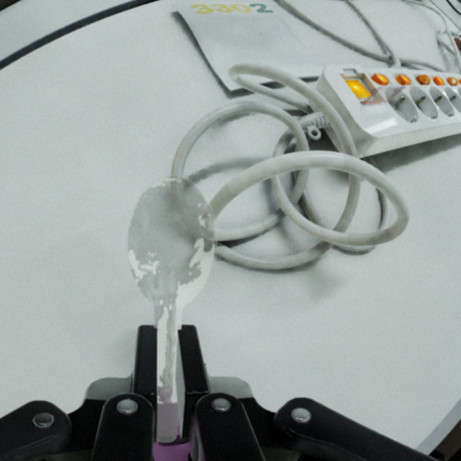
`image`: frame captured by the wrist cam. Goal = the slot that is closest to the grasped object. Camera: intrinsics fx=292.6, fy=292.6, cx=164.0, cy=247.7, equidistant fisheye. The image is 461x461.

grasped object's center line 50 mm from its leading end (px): (166, 367)
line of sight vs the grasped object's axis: 35 degrees
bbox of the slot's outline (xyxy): [158, 433, 190, 446]
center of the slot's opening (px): (174, 440)
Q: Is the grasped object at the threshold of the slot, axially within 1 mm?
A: yes
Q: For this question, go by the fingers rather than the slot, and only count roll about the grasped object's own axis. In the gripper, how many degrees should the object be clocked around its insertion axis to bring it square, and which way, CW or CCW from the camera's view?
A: 8° CCW
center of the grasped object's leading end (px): (163, 441)
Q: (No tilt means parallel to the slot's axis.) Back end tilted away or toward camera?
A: toward
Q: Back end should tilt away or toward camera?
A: away
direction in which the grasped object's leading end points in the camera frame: [-0.03, 0.95, 0.30]
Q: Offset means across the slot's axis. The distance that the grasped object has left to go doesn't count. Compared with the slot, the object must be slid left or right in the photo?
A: Right
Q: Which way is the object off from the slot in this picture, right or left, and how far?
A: Left, 5.1 mm
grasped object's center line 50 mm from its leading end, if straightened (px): (136, 368)
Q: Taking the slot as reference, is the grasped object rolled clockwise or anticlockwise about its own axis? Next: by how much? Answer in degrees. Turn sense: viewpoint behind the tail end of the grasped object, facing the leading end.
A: clockwise, 7 degrees
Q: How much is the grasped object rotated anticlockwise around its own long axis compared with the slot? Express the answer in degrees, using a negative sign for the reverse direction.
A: -7
